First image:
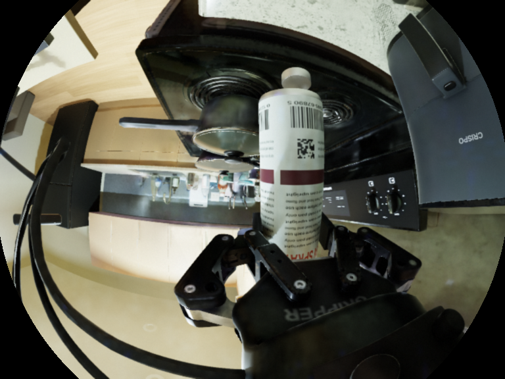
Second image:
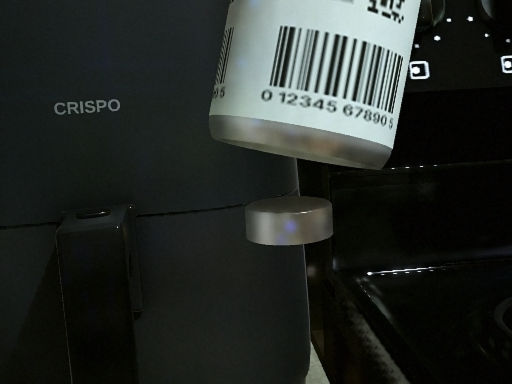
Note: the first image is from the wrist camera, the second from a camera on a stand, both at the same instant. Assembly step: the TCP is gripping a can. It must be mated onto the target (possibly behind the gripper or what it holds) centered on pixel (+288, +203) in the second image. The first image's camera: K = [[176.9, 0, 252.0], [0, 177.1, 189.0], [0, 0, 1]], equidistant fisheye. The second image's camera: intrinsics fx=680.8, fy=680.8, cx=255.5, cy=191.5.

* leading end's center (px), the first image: (290, 98)
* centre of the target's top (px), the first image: (296, 84)
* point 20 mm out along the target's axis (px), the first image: (297, 103)
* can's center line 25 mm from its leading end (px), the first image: (291, 126)
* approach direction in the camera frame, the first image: [0.05, -1.00, 0.08]
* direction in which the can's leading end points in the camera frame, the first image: [-0.02, -0.98, -0.19]
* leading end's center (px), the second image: (296, 154)
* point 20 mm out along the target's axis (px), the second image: (284, 136)
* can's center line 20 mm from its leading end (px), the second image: (308, 85)
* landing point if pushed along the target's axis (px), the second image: (298, 206)
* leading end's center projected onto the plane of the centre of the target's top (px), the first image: (289, 84)
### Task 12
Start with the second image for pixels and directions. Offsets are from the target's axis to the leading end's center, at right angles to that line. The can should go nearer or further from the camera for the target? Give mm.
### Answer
Further, 5.3 mm.
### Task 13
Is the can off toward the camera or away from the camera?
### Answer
toward the camera
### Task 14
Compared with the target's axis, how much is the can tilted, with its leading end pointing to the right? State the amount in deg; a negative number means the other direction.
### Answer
-13.4
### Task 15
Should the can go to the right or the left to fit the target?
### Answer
It should go to the left.
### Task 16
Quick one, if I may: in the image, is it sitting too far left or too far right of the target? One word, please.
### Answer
right
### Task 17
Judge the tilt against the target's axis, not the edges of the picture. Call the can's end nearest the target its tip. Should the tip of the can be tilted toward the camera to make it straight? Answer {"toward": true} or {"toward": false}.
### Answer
{"toward": false}
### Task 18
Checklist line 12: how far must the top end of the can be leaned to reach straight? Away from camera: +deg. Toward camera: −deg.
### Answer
-9.1°
